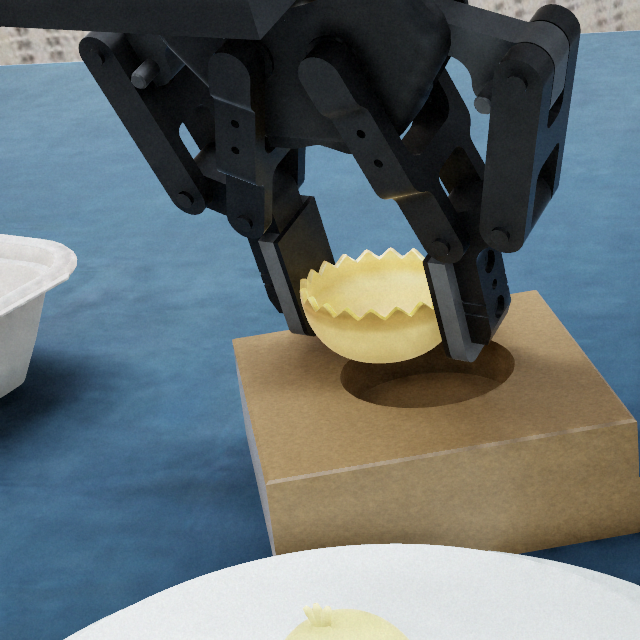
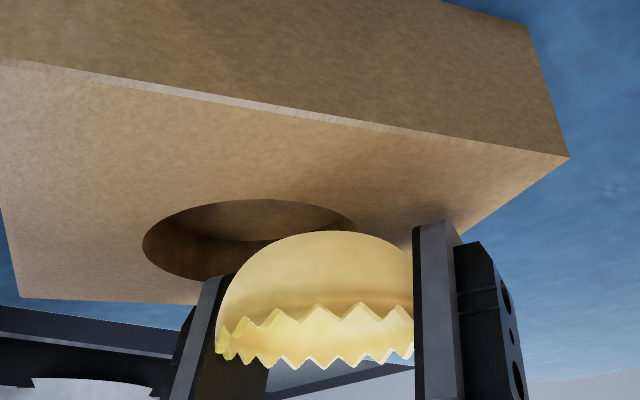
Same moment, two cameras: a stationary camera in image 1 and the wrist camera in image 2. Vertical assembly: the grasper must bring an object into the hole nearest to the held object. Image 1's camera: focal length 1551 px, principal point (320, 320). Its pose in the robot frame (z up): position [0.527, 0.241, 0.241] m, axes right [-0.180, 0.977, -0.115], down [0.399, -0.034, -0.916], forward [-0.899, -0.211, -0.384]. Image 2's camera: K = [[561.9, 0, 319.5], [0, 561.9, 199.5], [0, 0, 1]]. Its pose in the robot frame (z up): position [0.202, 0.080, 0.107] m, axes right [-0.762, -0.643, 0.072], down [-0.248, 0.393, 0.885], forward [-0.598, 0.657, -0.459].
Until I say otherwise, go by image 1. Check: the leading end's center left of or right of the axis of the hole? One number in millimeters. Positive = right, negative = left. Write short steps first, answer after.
Leading end at (386, 345), hole at (426, 368)
Gap along the axis ≈ 2.9 mm
Pushed straight in, it lands at (387, 354)
Its miss has a component of 37.7 px left
Scale that way ≈ 3.51 px/mm
Offset = 37.7 / 3.51 = 10.7 mm
=> -10.7
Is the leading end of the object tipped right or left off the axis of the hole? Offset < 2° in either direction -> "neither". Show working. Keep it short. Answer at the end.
Leading end at (386, 345)
20 mm back along its center line: (381, 282)
If it were straight, that would be at (379, 281)
The difference has a component of 1.8 px right
At about 3.53 px/mm, that's 1.8 / 3.53 = 0.5 mm
Its back end leans asin(0.5 / 20) = 1° that way, so its leading end points left
=> neither
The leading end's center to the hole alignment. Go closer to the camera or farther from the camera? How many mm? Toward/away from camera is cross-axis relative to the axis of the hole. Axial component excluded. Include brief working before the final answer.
Image 1: leading end at (386, 345), hole at (426, 368)
Image 2: leading end at (325, 251), hole at (255, 249)
Let g be the gap along the axis, d the offset away from image 1's camera, and s the offset to the right in image 1
s ≈ -10.8 mm
In image 1 it looks 7.6 mm out along the axis: 0.91 g + 0.42 d + 0.01 s = 7.6
In image 2 it looks 15.5 mm across the axis (right is positive): 0.91 d - 0.42 s = 15.5
Solving: g = 2.9 mm, d = 12.0 mm
=> closer, 12.0 mm
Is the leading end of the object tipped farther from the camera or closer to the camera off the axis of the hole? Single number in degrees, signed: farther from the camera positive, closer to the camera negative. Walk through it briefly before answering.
If it were straight, the object would be seen about 66° from end-on
It's seen about 65° from end-on
Its back end leans 66 - 65 = 1° closer to the camera, so its leading end points farther from the camera
=> +1
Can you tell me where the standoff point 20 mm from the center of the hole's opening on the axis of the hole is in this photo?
(420, 303)
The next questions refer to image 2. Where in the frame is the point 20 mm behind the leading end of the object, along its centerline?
(330, 342)
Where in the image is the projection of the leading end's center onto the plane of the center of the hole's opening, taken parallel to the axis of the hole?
(324, 239)
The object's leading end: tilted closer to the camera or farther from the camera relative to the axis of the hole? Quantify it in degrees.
closer, 1°
